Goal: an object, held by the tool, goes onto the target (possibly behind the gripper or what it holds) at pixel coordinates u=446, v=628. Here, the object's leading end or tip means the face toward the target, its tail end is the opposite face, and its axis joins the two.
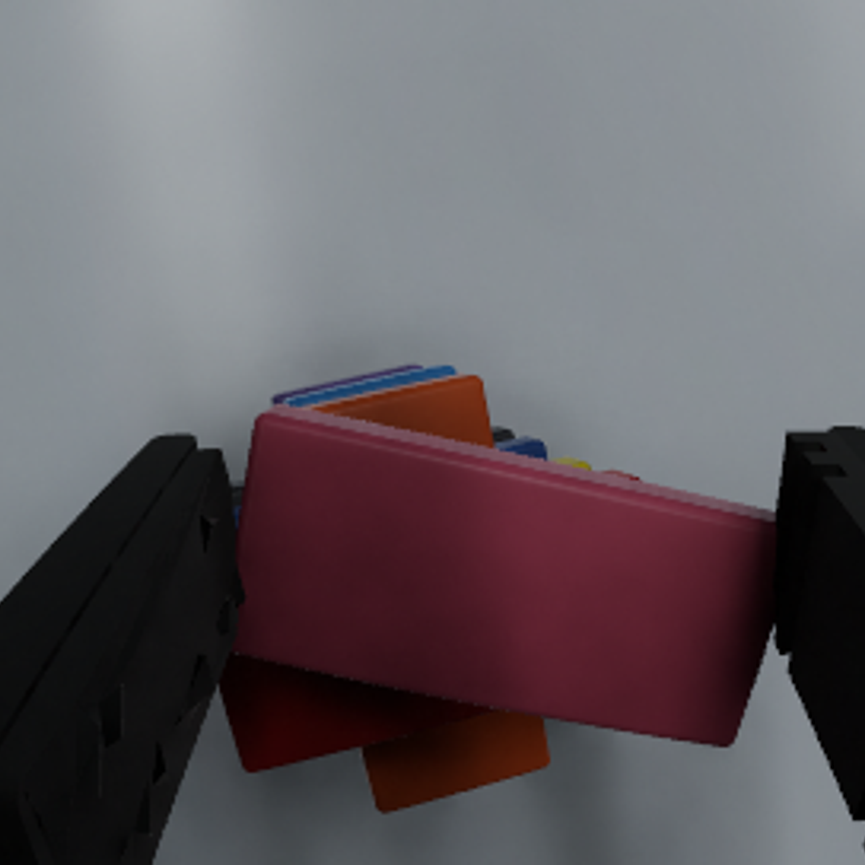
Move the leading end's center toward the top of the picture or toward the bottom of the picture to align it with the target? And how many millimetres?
Down, 7.1 mm

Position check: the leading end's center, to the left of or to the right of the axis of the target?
Right

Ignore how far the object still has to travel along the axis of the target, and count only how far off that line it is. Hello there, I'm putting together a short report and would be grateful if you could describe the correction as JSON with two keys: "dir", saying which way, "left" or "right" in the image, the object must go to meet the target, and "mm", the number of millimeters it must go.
{"dir": "left", "mm": 3.5}

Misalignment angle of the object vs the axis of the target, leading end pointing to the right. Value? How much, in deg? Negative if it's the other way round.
+15

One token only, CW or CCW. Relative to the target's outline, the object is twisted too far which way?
CW

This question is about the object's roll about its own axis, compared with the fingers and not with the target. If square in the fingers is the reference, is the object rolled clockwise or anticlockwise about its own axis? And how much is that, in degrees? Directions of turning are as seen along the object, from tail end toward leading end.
Clockwise, 13 deg
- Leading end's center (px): (506, 569)
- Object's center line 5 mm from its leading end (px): (508, 588)
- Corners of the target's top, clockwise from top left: (185, 578), (646, 472), (671, 665), (242, 781)
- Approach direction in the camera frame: [-0.26, -0.16, 0.95]
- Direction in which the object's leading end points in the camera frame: [-0.01, -0.23, 0.97]
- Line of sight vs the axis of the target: 21 deg
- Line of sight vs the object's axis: 18 deg
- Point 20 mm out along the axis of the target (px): (508, 709)
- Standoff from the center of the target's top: 7.6 mm
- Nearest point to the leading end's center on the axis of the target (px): (466, 654)
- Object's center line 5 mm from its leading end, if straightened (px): (525, 584)
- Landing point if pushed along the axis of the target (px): (483, 550)
